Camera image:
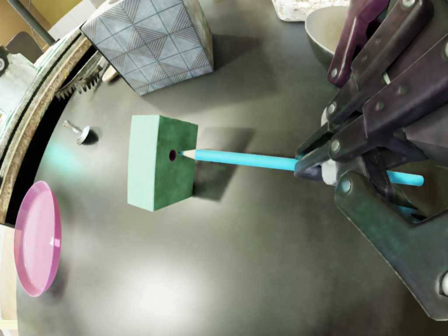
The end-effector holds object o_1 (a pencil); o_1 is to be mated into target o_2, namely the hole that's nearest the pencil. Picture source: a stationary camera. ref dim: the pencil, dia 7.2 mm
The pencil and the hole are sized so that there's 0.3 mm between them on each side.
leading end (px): [178, 152]
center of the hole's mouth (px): [172, 155]
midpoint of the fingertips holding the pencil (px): [309, 167]
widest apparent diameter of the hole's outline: 11 px
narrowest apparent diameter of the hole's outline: 6 px
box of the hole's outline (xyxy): [169, 149, 175, 160]
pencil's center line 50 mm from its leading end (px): [248, 159]
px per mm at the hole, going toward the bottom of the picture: 1.4
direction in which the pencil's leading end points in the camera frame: [-0.96, -0.11, 0.27]
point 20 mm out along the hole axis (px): [197, 158]
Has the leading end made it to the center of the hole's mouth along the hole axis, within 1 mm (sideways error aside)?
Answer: no
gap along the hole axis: 4.1 mm
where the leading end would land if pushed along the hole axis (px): [173, 152]
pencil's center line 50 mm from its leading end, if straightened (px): [247, 161]
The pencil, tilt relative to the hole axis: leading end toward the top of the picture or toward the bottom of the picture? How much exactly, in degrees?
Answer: down, 1 degree
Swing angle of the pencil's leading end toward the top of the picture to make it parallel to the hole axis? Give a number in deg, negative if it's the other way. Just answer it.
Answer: 1
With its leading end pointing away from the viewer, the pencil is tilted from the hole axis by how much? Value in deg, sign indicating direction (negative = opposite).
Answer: -4
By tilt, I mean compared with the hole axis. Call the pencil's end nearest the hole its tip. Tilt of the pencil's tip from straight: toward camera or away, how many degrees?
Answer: Toward, 4°
